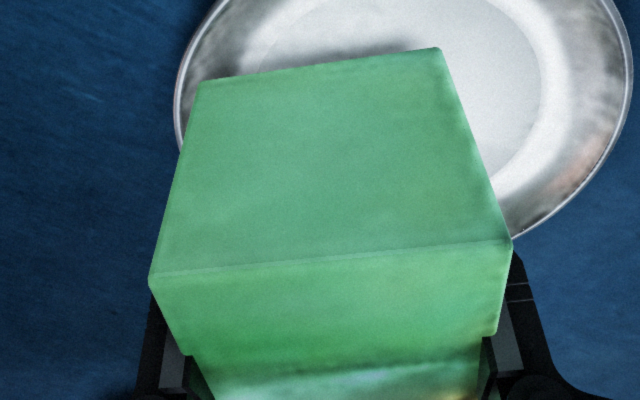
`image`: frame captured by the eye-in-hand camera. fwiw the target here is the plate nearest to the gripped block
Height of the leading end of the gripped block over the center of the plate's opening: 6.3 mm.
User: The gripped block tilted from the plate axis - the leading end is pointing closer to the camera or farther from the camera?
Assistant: Farther
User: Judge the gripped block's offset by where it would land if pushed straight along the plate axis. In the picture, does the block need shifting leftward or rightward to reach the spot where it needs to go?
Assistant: It needs shifting rightward.
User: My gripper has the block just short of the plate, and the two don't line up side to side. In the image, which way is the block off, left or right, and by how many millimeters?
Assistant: Left, 21.3 mm
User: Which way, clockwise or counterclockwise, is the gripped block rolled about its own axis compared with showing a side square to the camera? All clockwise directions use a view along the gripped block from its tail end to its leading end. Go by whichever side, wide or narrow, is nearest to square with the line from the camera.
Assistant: Counterclockwise
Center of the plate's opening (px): [396, 144]
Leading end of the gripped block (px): [328, 160]
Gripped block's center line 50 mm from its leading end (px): [329, 289]
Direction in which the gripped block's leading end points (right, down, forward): [0.01, -0.68, 0.73]
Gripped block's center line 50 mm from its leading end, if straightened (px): [329, 299]
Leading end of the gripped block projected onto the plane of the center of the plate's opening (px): [328, 146]
